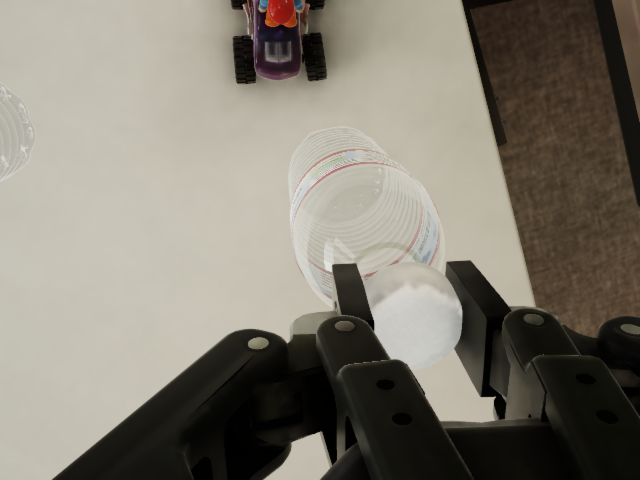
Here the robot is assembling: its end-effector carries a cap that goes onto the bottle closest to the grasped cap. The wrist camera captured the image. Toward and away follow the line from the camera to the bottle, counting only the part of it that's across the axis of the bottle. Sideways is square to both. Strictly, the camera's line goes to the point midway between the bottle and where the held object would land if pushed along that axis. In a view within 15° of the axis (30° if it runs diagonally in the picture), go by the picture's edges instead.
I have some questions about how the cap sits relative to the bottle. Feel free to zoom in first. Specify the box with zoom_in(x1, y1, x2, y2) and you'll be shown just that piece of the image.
zoom_in(280, 160, 490, 370)
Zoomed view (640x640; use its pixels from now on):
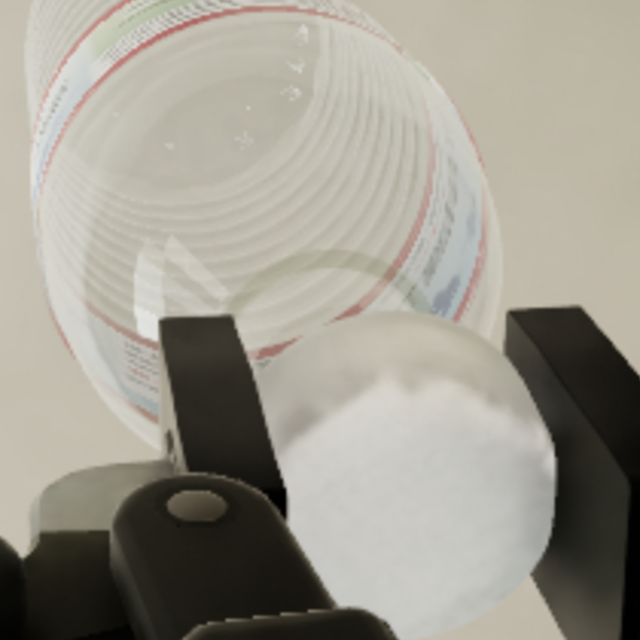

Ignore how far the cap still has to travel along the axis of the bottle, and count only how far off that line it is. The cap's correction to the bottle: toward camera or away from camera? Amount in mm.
Away from camera, 10 mm.

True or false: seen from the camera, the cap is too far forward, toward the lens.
True

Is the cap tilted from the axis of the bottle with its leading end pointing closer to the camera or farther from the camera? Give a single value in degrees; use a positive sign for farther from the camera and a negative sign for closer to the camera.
-3

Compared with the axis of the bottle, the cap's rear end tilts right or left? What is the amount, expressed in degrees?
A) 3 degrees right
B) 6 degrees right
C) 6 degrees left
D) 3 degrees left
D

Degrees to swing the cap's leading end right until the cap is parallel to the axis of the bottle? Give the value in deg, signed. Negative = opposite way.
-3

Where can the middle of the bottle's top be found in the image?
(342, 400)

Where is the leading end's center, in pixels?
(380, 448)

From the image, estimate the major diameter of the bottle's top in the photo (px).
205

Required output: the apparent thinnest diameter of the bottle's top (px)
182

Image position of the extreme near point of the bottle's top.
(301, 315)

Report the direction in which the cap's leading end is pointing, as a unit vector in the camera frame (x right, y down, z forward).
[-0.06, -0.39, 0.92]

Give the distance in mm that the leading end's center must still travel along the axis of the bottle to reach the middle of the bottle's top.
32 mm

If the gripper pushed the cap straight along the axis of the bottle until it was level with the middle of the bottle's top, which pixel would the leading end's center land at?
(318, 323)
